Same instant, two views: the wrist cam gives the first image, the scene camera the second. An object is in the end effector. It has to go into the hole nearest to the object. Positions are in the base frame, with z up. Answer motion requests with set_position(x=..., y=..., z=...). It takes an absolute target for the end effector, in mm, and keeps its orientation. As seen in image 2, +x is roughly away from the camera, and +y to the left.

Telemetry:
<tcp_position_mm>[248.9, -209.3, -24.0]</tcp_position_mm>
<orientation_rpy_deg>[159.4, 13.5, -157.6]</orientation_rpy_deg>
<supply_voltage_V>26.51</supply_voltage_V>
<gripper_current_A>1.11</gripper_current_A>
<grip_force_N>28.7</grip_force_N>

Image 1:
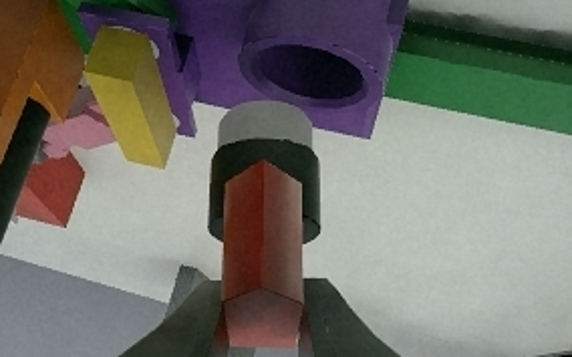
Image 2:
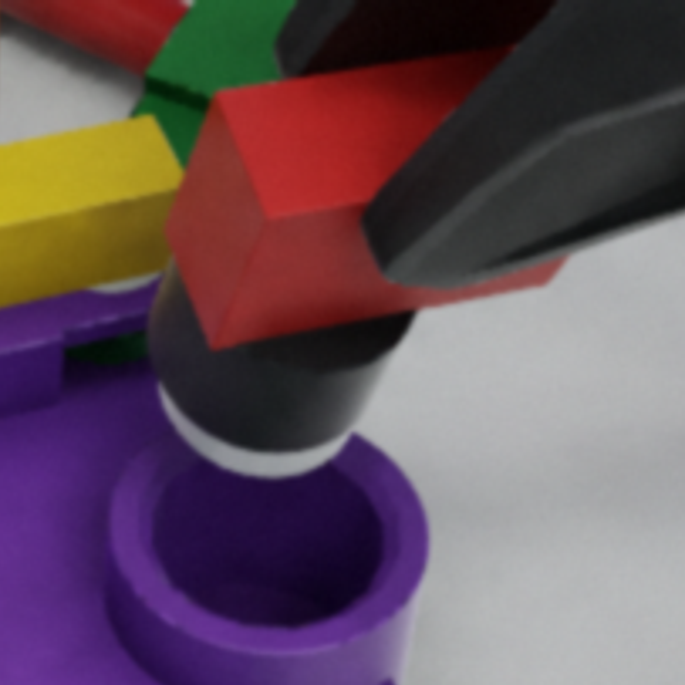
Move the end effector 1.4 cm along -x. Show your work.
Now at [248.9, -209.3, -24.0]
Move by [-14.0, 0.0, 0.0]
x: 248.9 - 14.0 = 234.9
y: -209.3 + 0.0 = -209.3
z: -24.0 + 0.0 = -24.0
Answer: set_position(x=234.9, y=-209.3, z=-24.0)
